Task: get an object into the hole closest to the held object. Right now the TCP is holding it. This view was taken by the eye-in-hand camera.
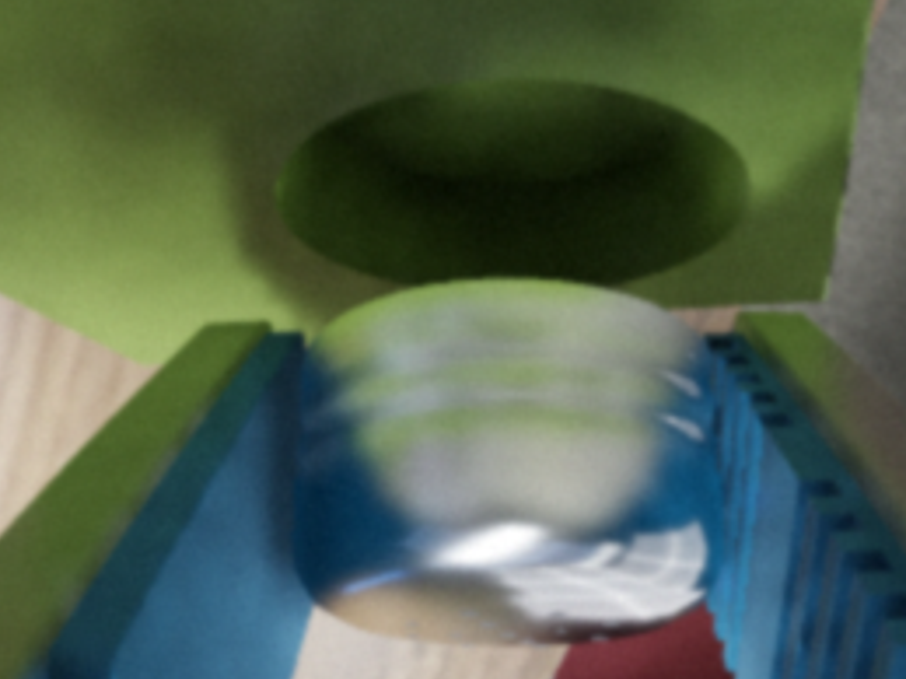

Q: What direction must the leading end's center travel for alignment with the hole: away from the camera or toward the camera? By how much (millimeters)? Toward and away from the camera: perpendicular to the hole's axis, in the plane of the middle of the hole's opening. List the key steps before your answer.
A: Leading end at (508, 378), hole at (514, 209)
Gap along the axis ≈ 12.7 mm
Pushed straight in, it lands at (506, 238)
Its miss has a component of 28.9 px away from the camera
Scale that way ≈ 5.11 px/mm
Offset = 28.9 / 5.11 = 5.7 mm
=> Toward, 5.7 mm
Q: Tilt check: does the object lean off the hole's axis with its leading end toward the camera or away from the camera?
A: Away
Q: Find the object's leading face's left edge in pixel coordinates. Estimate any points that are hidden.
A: (306, 382)
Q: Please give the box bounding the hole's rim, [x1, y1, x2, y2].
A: [275, 78, 751, 294]
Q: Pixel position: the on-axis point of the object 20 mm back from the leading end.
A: (508, 620)
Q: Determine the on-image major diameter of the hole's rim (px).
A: 477 px
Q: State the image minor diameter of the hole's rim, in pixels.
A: 215 px
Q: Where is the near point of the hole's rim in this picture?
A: (513, 78)
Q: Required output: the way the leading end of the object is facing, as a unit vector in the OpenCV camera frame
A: [0.00, -0.97, 0.24]
